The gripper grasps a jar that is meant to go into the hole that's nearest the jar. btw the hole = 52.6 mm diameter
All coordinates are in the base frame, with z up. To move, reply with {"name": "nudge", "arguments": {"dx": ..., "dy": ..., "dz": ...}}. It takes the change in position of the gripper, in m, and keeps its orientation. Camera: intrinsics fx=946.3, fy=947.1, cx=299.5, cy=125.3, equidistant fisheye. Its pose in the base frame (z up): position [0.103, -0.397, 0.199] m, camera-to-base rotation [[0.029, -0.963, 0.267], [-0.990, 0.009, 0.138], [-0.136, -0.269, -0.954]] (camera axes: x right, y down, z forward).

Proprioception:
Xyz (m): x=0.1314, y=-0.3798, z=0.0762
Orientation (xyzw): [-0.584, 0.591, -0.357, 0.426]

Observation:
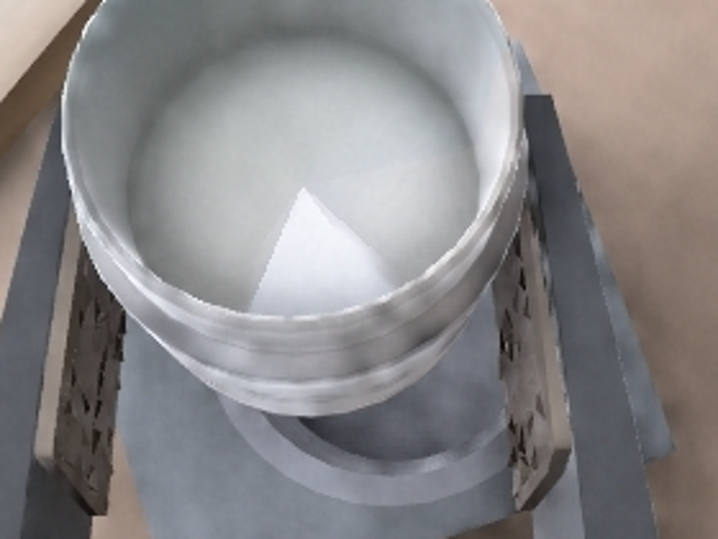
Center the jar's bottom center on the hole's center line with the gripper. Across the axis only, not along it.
{"name": "nudge", "arguments": {"dx": -0.0086, "dy": -0.0107, "dz": 0.0000}}
